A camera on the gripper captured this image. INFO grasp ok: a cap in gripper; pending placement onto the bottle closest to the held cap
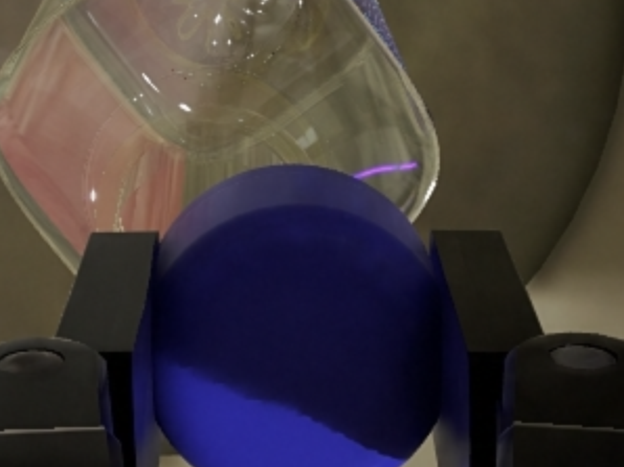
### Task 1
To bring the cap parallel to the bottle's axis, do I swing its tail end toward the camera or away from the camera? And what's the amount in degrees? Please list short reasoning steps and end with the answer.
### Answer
If it were straight, the cap would be seen about 23° from end-on
It's seen about 18° from end-on
Its tail end leans 23 - 18 = 5° toward the camera, so its leading end points away from the camera
Final answer: Away, 5 degrees

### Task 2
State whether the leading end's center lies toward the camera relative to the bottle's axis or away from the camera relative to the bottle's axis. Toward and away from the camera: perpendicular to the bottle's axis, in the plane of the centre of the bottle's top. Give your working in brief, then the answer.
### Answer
Leading end at [290, 305], bottle at [208, 252]
Gap along the axis ≈ 34.5 mm
Pushed straight on, it lands at [280, 199]
Its miss has a component of 50.7 px toward the camera
Scale that way ≈ 7.31 px/mm
Offset = 50.7 / 7.31 = 6.9 mm
Final answer: Toward

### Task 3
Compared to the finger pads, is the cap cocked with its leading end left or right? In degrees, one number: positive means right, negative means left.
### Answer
-1

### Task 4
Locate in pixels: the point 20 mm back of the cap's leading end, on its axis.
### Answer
[298, 371]

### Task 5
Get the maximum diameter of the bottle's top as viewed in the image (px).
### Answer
198 px

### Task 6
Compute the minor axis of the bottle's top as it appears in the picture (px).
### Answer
184 px

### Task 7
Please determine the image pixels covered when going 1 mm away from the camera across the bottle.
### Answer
7.2

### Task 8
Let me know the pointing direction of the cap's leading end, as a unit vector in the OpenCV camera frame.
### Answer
[0.01, -0.22, 0.97]

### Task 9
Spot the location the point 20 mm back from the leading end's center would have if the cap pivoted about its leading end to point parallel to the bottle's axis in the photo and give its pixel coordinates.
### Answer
[298, 387]

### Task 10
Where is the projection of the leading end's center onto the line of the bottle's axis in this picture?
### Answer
[205, 366]
